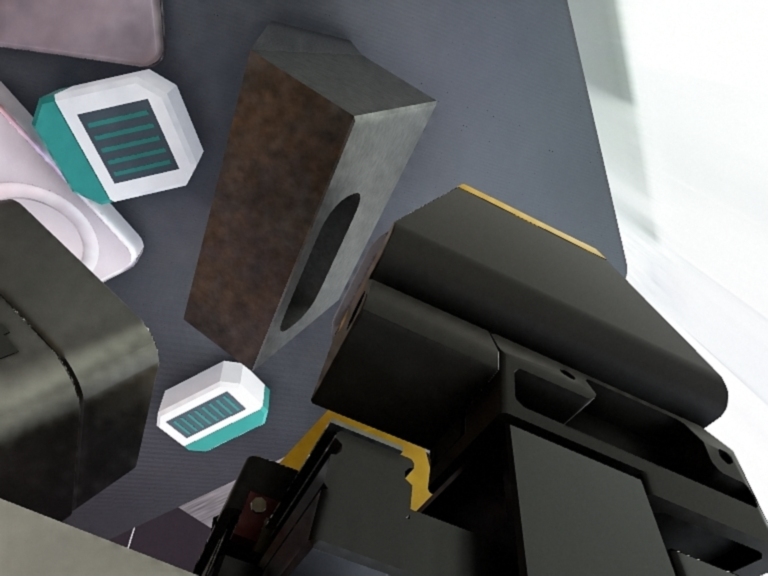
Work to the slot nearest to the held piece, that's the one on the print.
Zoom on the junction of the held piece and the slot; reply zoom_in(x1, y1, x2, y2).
zoom_in(190, 120, 500, 430)
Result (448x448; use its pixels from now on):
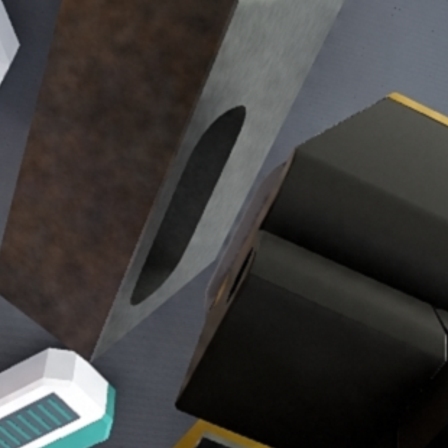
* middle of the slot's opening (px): (186, 212)
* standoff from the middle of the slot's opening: 11.9 mm
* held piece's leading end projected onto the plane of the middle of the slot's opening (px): (196, 201)

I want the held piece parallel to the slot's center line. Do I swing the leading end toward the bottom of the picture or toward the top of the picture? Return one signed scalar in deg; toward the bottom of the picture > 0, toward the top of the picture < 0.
1

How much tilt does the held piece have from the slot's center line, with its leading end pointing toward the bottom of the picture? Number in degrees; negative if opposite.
-1

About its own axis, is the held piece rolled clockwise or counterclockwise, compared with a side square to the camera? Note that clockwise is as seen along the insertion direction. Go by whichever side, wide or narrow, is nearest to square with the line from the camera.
counterclockwise

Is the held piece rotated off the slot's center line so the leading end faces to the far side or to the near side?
far side
